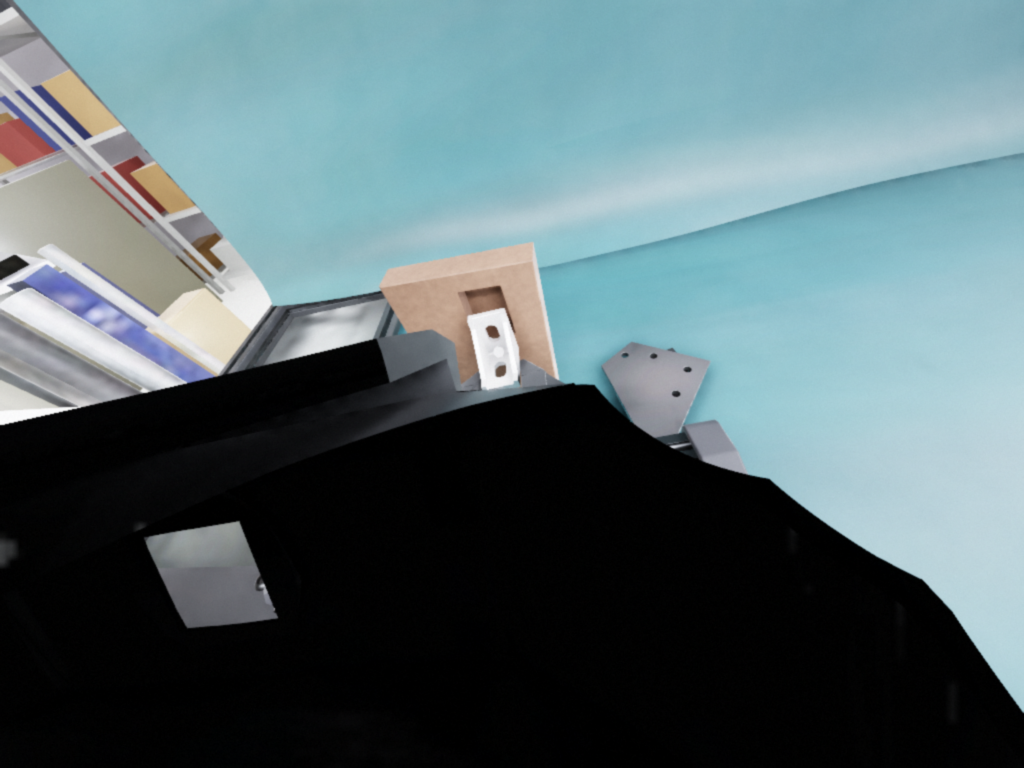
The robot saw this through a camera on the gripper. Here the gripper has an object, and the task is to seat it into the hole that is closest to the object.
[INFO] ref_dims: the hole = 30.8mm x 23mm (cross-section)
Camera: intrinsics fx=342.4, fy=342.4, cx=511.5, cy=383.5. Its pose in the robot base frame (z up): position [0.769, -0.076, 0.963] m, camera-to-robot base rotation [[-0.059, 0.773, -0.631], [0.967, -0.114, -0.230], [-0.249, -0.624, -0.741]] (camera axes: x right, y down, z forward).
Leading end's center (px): (493, 333)
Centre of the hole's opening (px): (487, 313)
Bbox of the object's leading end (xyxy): [466, 307, 518, 355]
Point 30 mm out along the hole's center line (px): (480, 356)
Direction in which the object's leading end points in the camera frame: [-0.04, -0.74, 0.67]
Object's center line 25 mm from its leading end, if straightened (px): (488, 369)
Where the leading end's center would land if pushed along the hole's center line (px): (495, 324)

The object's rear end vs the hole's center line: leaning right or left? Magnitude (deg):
Right, 5°

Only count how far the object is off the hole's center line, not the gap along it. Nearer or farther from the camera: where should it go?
nearer

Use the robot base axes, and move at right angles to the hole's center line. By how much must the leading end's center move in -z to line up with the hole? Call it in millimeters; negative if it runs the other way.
-7.6

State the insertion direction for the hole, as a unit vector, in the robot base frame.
[-1.00, 0.00, 0.00]

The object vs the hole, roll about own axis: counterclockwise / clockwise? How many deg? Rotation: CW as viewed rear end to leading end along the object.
Counterclockwise, 2°

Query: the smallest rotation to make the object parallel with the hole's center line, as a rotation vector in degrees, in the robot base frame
[0, 2, -6]

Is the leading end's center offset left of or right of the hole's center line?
Right

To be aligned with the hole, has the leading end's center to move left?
Yes

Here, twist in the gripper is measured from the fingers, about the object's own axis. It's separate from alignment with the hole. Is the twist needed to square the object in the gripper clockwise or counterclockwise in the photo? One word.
counterclockwise

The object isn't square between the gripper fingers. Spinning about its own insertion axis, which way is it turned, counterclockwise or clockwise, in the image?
clockwise

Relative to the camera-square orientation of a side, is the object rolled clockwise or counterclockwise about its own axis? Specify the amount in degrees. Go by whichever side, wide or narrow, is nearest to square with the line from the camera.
Counterclockwise, 17°

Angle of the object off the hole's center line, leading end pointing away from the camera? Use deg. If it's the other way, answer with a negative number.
4

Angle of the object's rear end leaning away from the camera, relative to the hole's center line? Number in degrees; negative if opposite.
-4

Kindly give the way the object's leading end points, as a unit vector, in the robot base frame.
[-0.99, -0.10, -0.03]
